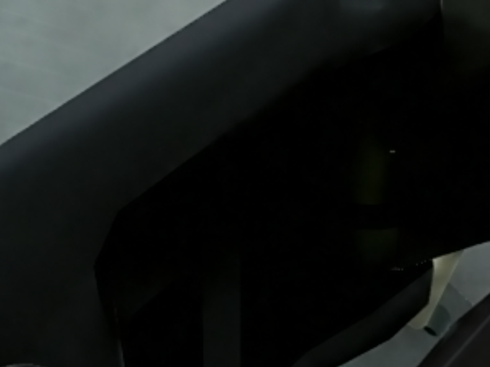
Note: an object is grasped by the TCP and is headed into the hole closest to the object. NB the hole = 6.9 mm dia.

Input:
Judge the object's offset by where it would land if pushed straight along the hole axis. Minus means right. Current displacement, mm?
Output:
5 mm
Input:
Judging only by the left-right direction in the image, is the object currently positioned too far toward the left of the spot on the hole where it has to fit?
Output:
Yes
